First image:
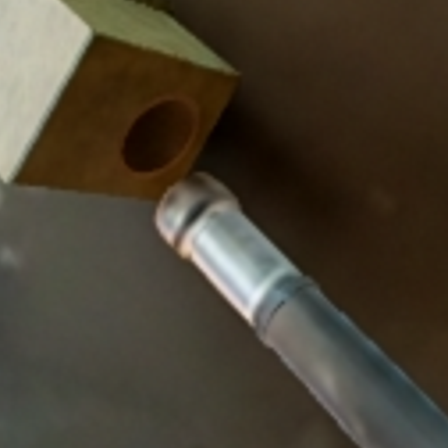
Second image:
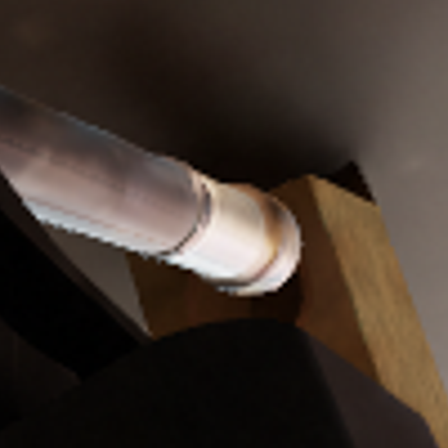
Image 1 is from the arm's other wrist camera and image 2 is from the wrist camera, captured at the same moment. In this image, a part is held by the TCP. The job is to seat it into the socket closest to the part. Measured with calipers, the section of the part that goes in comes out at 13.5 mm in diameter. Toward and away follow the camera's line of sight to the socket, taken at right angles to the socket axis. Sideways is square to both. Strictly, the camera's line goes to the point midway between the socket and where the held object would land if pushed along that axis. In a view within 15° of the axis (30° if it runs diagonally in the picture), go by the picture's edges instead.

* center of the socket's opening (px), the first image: (159, 136)
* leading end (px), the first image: (182, 199)
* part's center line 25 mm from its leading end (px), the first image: (267, 289)
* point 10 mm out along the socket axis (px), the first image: (189, 166)
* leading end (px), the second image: (257, 245)
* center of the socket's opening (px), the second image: (248, 295)
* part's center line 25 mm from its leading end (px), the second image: (178, 215)
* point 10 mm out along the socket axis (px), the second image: (218, 287)
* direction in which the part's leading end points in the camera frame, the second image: [0.50, 0.26, 0.83]
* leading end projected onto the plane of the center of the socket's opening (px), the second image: (285, 255)
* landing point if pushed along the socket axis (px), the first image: (153, 169)

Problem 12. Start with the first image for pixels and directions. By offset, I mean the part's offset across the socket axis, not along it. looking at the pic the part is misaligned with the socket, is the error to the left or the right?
to the left

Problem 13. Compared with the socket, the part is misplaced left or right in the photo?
Left

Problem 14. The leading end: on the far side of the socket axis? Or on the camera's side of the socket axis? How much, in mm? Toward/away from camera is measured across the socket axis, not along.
5.6 mm to the far side

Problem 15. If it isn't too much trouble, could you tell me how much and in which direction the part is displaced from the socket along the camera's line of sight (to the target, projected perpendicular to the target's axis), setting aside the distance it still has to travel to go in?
5.6 mm away from the camera
